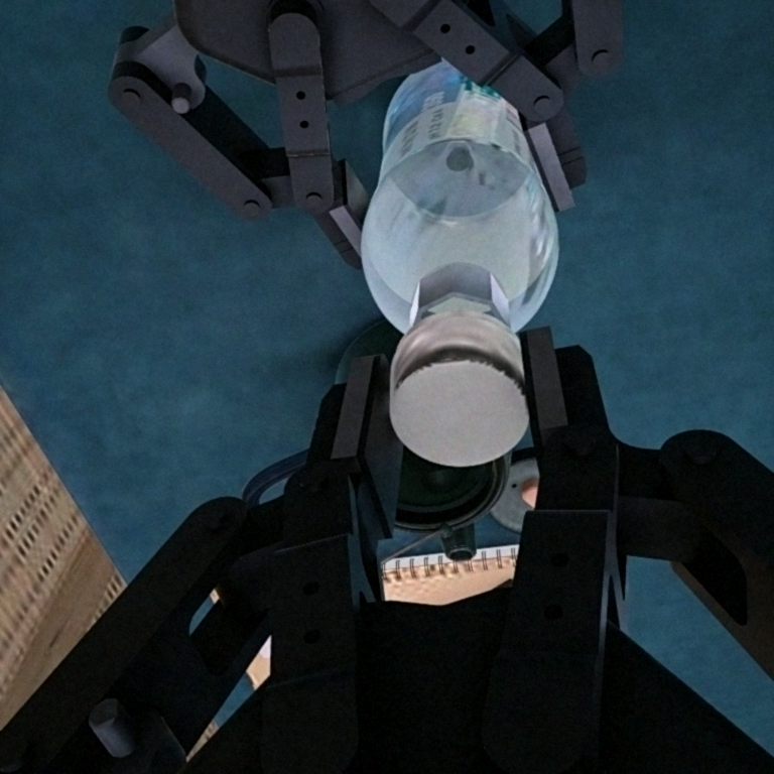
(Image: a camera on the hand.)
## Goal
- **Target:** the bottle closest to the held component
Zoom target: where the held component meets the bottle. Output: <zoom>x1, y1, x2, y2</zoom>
<zoom>300, 200, 570, 470</zoom>
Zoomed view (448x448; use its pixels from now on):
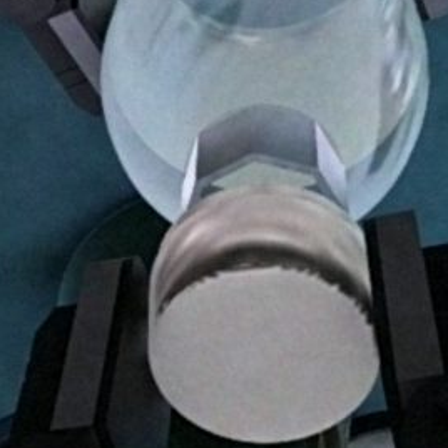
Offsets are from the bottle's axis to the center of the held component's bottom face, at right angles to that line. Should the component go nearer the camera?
No
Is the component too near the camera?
Yes
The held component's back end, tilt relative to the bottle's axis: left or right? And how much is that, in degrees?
0°
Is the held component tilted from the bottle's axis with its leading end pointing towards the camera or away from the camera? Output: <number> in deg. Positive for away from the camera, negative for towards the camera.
-1
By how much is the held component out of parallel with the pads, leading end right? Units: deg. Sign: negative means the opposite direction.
0
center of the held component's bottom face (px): (264, 274)
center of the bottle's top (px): (263, 228)
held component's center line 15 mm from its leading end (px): (264, 340)
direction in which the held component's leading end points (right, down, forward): [0.06, -0.59, 0.80]
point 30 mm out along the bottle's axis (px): (263, 348)
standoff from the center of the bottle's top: 1.81 cm
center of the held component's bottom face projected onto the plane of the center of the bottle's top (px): (264, 205)
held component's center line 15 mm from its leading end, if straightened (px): (264, 338)
